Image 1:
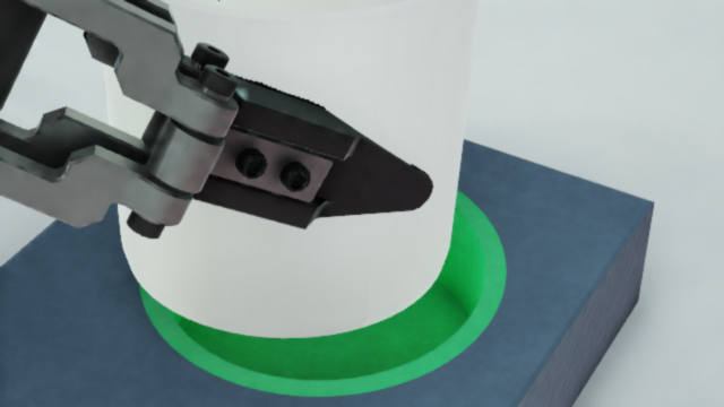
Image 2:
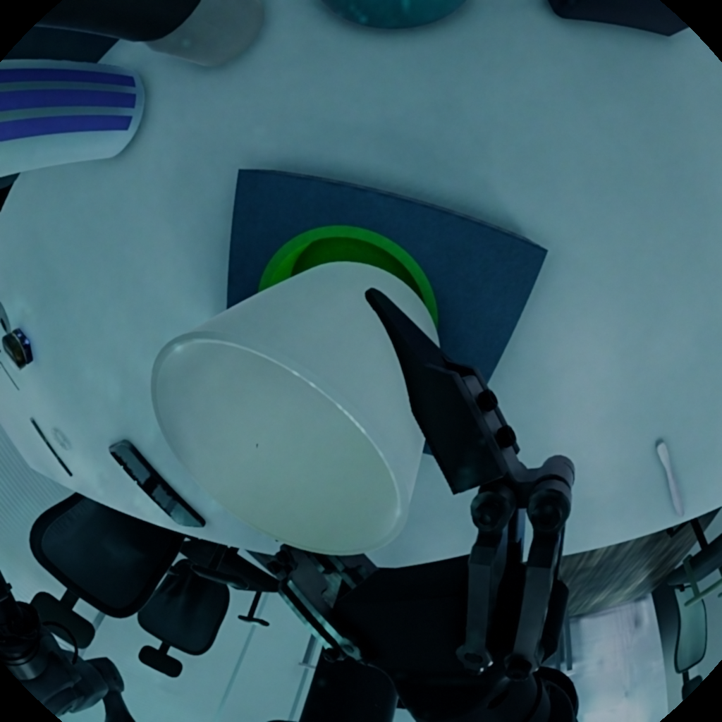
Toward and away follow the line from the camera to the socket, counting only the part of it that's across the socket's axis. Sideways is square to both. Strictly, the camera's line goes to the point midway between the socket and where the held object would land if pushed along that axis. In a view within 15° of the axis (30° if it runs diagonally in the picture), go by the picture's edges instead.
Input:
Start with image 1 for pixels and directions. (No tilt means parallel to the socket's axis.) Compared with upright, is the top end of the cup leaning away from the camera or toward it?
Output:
away

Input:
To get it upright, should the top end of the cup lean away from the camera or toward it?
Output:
toward

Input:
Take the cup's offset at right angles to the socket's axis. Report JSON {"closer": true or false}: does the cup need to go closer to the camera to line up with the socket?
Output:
{"closer": false}

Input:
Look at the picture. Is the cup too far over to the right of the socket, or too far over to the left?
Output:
left

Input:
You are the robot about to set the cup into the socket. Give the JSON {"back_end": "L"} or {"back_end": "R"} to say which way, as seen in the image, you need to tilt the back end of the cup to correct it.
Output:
{"back_end": "L"}

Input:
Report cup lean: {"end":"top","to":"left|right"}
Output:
{"end":"top","to":"right"}

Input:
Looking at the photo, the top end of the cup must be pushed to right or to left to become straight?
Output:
left
